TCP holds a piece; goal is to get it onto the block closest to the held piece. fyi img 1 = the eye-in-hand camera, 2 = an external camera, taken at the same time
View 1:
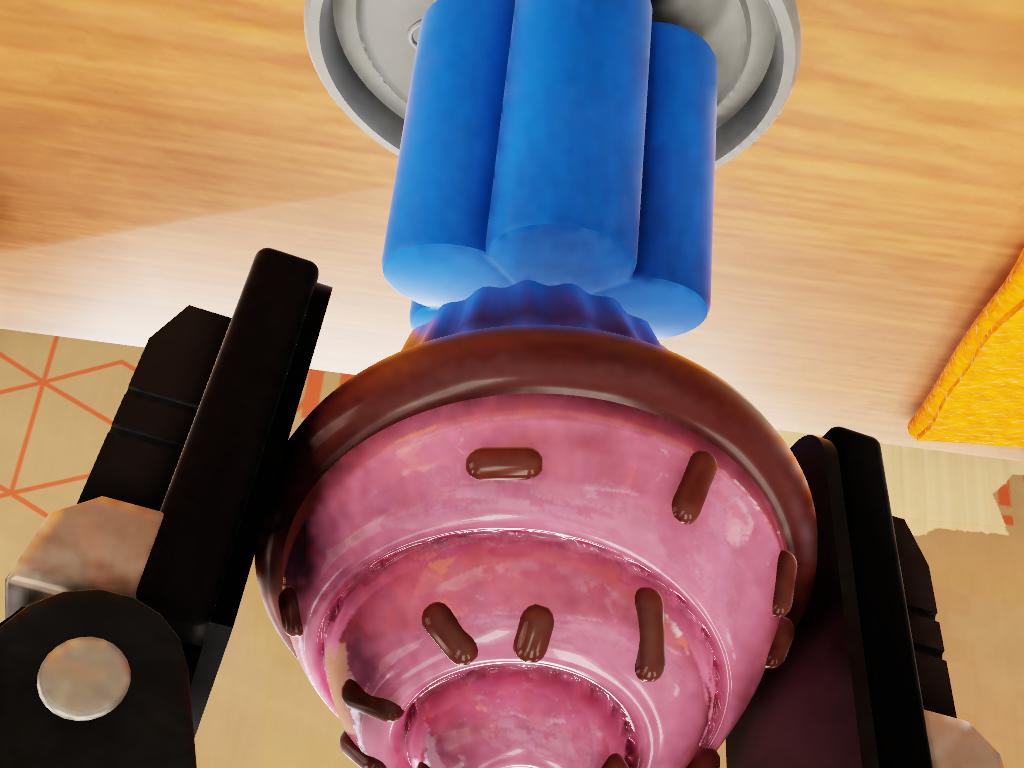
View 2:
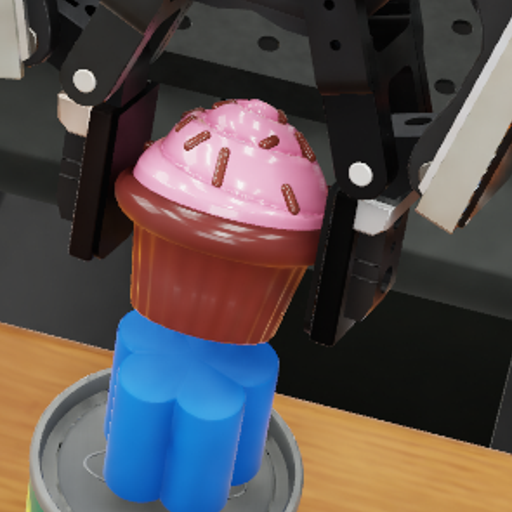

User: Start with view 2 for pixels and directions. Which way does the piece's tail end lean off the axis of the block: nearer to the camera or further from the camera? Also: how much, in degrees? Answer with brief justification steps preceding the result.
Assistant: If it were straight, the piece would be seen about 43° from end-on
It's seen about 75° from end-on
Its tail end leans 75 - 43 = 32° further from the camera, so its leading end points nearer to the camera
Final answer: 32 degrees further
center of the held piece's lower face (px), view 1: [533, 403]
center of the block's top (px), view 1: [539, 310]
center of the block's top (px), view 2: [194, 355]
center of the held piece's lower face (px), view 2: [201, 320]
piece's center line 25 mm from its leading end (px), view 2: [228, 215]
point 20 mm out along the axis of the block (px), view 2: [203, 295]
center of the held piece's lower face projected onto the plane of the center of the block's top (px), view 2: [195, 355]
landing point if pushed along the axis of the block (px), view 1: [542, 310]
